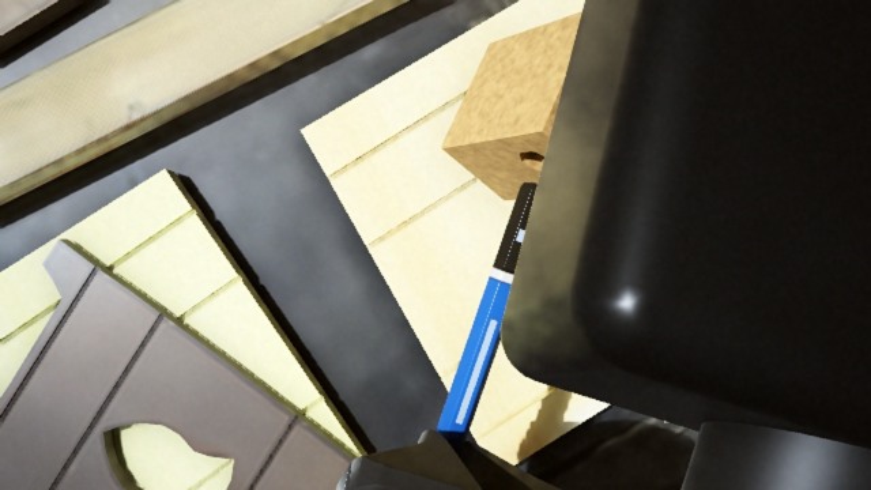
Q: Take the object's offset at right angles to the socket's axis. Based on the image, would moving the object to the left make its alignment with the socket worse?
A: No
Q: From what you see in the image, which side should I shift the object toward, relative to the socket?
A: The left
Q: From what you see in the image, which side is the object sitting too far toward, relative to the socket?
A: The right
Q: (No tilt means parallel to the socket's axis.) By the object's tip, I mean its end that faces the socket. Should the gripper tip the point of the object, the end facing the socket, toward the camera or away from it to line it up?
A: Away from it
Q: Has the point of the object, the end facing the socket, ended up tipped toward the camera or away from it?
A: Toward the camera
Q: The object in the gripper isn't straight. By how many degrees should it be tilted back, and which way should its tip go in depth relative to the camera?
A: 20°, tip away from the camera
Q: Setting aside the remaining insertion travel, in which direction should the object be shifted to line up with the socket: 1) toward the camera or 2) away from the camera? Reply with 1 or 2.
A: 2
